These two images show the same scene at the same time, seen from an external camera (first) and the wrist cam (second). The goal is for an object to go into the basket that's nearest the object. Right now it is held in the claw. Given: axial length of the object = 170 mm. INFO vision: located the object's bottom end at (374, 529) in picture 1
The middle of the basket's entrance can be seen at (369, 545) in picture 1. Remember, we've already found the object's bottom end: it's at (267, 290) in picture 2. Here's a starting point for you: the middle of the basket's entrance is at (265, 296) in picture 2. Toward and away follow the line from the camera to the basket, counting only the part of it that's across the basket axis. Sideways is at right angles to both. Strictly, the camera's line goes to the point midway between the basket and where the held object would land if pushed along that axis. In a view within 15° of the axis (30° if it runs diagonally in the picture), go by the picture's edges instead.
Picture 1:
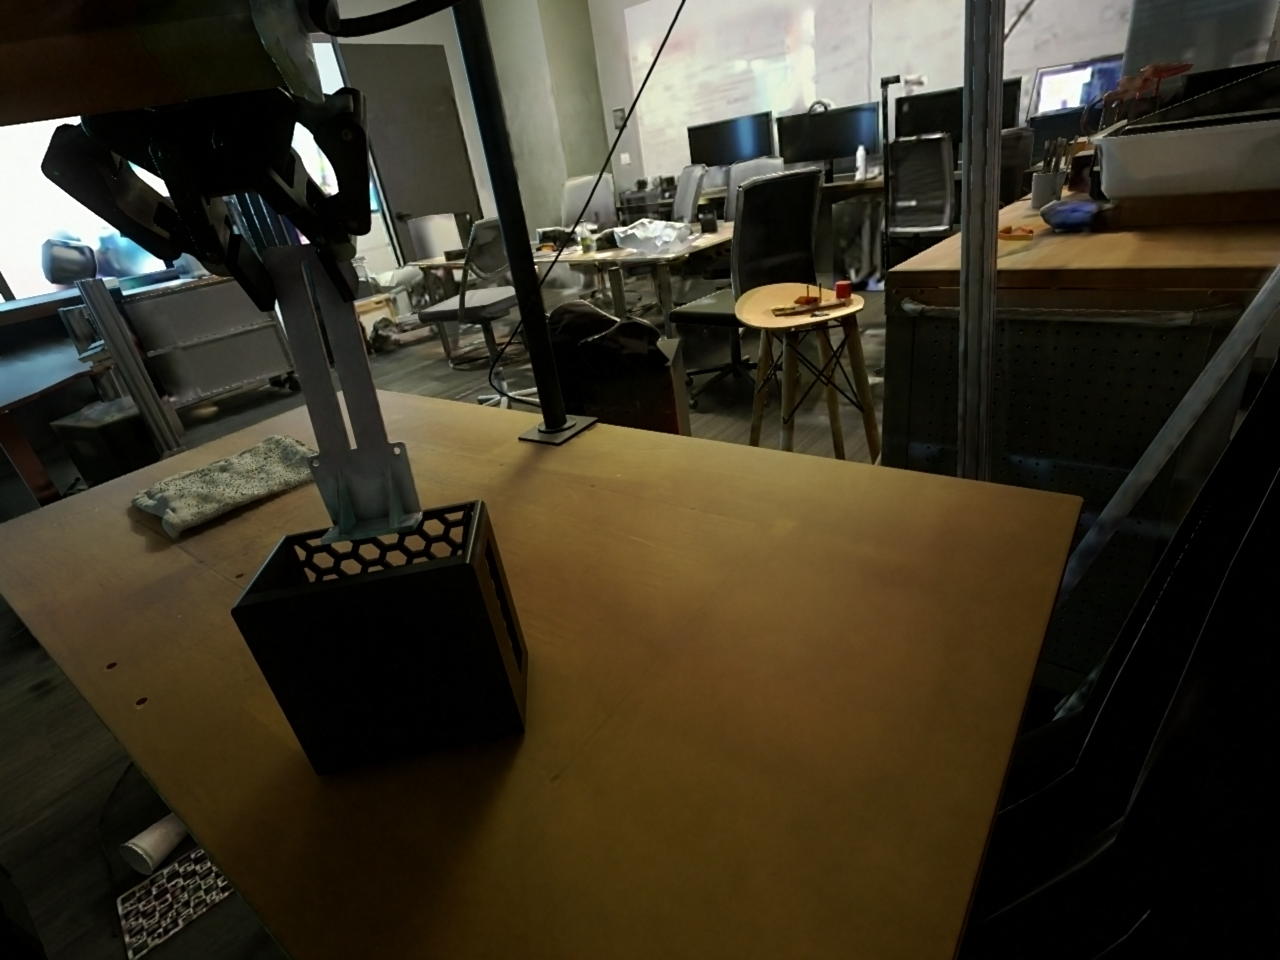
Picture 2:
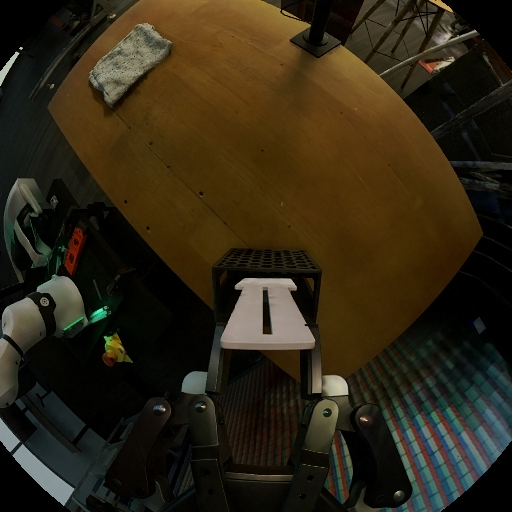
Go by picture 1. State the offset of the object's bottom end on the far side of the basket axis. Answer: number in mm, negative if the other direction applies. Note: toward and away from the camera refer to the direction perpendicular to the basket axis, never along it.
+8.9

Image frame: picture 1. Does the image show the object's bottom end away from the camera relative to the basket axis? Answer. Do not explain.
yes

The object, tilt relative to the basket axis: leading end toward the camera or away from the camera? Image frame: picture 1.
toward

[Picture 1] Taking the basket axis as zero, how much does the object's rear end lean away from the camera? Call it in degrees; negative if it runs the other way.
+8

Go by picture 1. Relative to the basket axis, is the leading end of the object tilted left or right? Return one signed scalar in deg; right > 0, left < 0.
-6

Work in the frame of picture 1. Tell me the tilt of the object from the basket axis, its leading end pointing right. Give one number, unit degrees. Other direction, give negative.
-6
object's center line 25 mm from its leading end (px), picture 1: (365, 491)
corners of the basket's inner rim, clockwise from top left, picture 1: (286, 537), (475, 502), (464, 553), (245, 595)
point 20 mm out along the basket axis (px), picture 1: (358, 517)
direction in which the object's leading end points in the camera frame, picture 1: [0.12, 0.95, 0.29]
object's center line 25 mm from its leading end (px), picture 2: (268, 294)
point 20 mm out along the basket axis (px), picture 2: (265, 303)
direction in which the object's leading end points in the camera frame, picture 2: [0.03, -0.04, 1.00]
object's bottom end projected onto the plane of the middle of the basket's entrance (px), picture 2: (267, 288)
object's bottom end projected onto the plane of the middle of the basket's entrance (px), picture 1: (377, 535)

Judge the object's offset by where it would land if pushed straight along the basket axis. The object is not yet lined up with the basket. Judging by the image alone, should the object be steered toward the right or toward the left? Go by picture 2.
Toward the left
